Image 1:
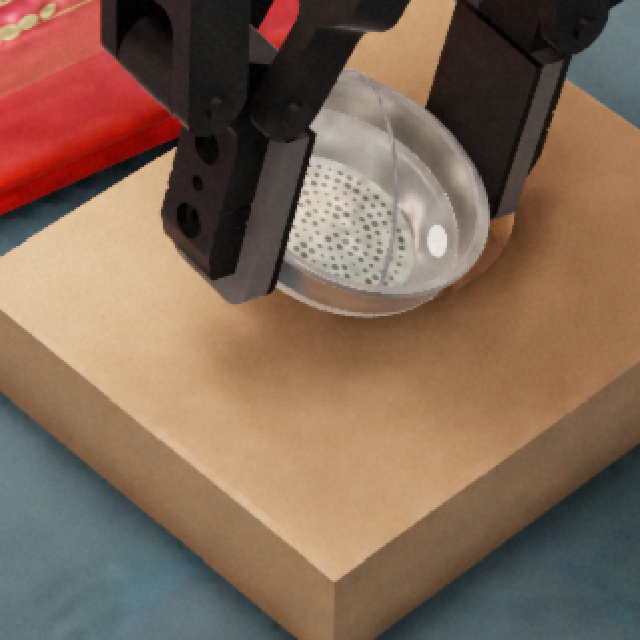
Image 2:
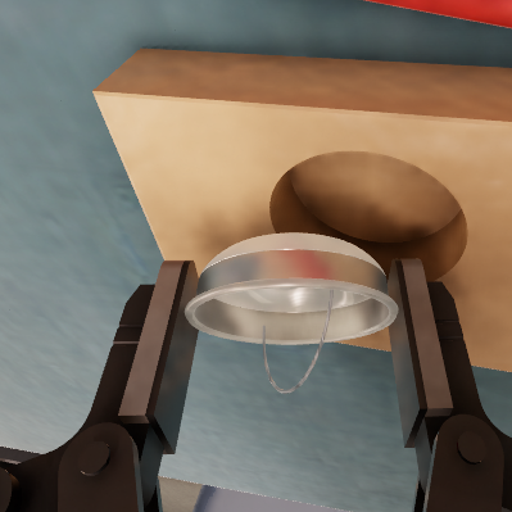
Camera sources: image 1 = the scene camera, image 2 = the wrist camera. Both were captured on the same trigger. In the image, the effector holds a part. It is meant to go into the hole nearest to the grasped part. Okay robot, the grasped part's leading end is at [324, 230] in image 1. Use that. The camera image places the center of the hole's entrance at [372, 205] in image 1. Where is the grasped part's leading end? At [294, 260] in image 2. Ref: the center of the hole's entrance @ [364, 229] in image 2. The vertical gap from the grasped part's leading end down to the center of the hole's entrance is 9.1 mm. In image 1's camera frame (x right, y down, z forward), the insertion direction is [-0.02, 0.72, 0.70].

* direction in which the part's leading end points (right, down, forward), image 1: [-0.38, 0.61, 0.69]
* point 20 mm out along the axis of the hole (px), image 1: [374, 126]

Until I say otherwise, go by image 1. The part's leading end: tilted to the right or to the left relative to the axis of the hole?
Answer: left

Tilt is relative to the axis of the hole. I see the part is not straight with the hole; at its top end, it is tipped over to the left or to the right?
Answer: It is tipped to the right.
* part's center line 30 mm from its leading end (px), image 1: [387, 124]

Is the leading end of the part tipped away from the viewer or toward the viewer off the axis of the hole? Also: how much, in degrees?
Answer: away, 4°

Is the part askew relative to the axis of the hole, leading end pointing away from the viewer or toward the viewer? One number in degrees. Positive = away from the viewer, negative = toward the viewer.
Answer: 4
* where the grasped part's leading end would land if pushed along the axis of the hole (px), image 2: [303, 234]

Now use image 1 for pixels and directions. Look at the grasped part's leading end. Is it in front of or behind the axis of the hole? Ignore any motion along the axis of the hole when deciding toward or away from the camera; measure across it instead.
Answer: in front

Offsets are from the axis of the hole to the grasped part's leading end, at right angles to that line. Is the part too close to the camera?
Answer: Yes.
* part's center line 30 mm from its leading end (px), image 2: [291, 386]
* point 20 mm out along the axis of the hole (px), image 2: [351, 293]
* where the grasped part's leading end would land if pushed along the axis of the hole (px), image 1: [324, 266]

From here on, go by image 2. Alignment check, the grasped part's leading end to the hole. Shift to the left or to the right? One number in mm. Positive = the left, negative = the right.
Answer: -15.5

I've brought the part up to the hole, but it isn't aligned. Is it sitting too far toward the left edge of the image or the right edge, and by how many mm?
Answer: The left edge, 15.5 mm
